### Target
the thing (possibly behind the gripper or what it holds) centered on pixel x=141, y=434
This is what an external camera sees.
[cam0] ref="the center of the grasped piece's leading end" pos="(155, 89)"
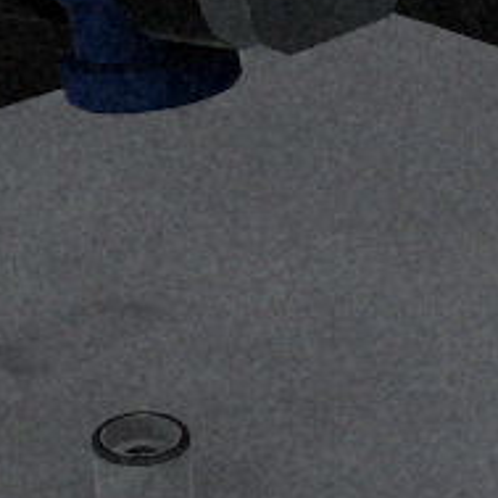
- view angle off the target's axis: 59°
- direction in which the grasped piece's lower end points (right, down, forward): [0.09, 0.87, 0.48]
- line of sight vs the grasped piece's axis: 75°
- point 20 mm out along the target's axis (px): (127, 222)
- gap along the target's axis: 27.2 mm
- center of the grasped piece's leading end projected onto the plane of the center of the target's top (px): (171, 373)

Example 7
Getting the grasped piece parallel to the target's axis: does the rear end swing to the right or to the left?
right

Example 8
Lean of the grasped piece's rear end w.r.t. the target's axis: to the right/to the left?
left

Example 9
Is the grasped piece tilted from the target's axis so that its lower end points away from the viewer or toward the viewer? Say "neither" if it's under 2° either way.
toward

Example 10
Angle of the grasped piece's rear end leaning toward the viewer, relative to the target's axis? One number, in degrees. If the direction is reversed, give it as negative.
-6

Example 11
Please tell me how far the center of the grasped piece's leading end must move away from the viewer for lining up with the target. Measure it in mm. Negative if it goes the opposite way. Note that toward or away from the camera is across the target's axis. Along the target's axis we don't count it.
-10.4

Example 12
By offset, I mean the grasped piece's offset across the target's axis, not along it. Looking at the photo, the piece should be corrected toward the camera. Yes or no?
Yes
